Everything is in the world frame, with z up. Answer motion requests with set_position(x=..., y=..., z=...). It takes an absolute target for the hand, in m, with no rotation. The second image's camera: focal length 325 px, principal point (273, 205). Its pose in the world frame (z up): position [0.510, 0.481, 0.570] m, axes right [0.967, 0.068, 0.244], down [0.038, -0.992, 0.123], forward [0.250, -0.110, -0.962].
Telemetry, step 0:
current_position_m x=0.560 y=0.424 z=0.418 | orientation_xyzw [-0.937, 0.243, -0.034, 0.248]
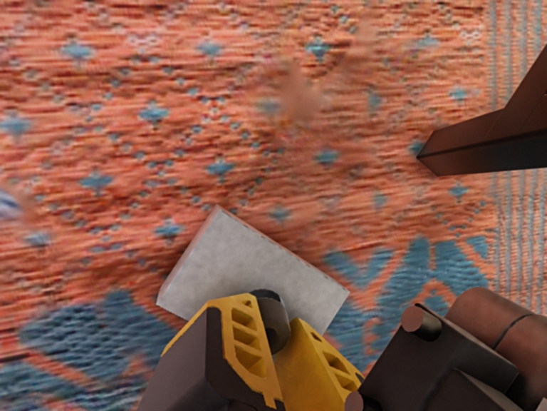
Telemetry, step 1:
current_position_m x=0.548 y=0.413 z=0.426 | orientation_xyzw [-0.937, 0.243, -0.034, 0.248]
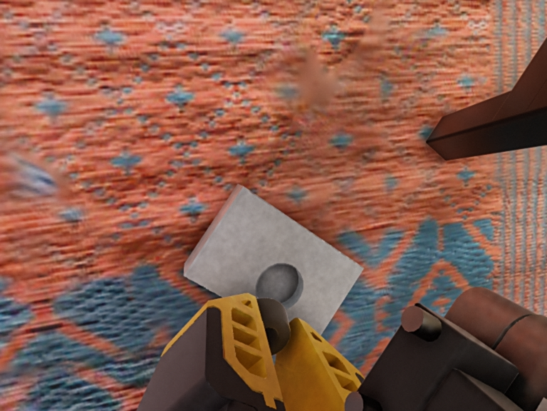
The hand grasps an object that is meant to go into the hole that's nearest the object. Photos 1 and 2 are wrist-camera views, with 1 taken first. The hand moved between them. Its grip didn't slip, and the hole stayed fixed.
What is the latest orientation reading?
[-0.937, 0.243, -0.034, 0.248]
